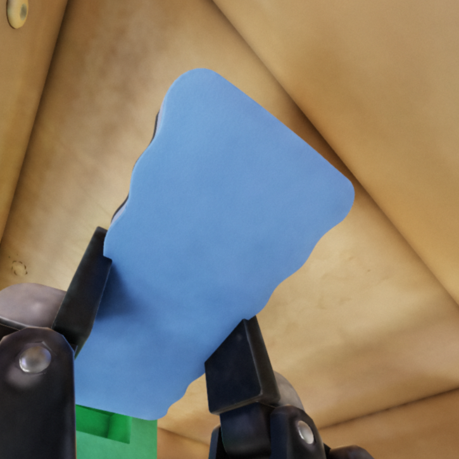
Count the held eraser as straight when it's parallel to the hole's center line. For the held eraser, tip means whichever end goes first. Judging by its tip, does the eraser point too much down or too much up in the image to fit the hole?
down

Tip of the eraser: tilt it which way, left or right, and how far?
5° to the left

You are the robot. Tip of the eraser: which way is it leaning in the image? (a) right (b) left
a
